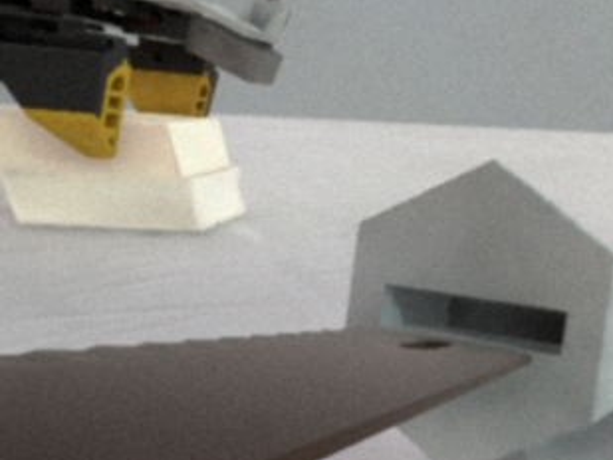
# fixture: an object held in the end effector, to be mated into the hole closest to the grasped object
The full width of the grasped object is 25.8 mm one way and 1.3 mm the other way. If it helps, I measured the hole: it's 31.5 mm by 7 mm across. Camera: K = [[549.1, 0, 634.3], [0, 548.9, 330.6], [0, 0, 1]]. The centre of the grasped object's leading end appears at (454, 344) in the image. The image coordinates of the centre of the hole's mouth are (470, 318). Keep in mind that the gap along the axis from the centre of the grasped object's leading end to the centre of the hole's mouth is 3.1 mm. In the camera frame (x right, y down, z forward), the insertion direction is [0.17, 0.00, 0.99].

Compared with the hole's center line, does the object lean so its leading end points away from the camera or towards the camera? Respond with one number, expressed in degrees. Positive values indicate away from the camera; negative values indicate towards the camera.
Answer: 8
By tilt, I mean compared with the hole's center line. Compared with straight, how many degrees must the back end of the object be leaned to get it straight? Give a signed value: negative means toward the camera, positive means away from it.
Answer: +8°
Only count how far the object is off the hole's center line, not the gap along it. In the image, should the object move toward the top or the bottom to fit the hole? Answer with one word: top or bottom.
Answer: top
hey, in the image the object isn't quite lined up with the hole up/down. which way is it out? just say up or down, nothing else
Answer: down
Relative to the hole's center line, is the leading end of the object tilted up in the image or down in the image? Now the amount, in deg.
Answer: up, 2°
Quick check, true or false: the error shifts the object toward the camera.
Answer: False
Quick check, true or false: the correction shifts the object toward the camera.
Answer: True
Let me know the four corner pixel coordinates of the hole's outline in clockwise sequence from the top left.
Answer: (385, 283), (567, 311), (560, 356), (379, 325)
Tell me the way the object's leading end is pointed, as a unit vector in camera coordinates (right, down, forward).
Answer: [0.04, -0.05, 1.00]
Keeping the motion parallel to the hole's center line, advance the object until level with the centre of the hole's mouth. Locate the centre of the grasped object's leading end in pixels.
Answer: (463, 343)
